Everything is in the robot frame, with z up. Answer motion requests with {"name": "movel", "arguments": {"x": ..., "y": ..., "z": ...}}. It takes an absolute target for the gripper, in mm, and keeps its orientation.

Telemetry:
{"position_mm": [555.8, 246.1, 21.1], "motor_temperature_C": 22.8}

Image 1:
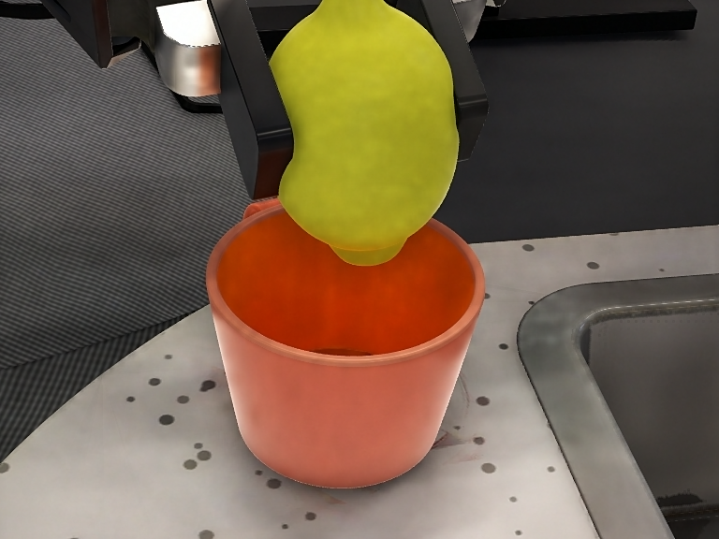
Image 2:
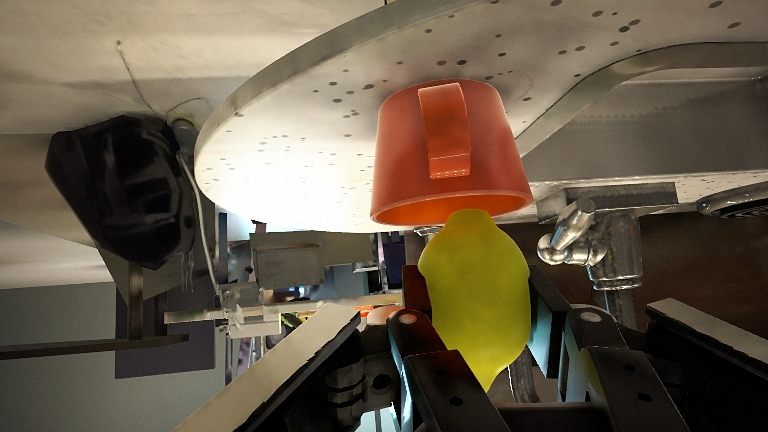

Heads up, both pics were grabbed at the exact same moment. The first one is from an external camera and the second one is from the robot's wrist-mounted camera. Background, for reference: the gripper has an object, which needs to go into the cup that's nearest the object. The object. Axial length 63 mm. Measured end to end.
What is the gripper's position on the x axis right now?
555.8 mm
